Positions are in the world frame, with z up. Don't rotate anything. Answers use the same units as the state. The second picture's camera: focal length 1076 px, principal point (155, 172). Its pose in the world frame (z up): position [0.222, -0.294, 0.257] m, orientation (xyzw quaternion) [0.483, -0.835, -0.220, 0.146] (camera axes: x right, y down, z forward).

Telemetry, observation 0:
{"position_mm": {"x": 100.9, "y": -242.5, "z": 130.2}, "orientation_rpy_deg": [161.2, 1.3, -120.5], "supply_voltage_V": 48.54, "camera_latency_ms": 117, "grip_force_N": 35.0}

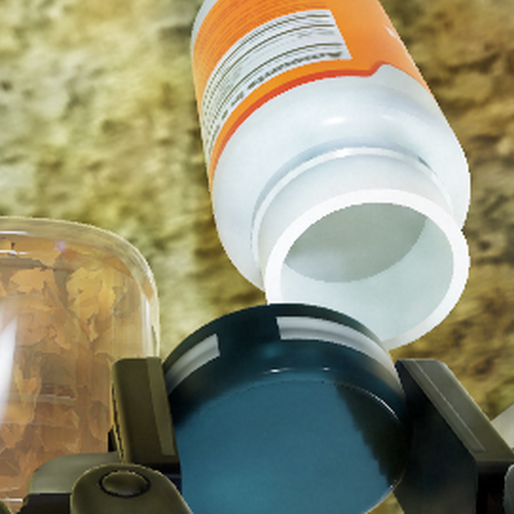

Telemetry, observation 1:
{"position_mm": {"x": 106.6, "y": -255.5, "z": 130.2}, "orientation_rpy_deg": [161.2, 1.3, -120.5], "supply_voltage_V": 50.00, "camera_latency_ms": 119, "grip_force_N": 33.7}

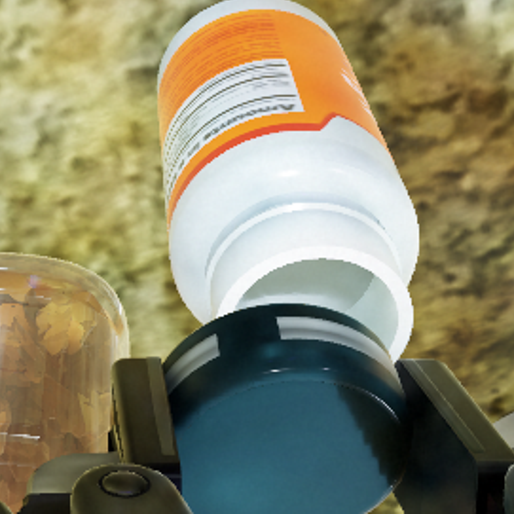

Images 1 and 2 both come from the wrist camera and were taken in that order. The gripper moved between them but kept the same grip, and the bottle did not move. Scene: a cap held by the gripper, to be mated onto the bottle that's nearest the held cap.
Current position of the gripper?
{"x": 106.6, "y": -255.5, "z": 130.2}
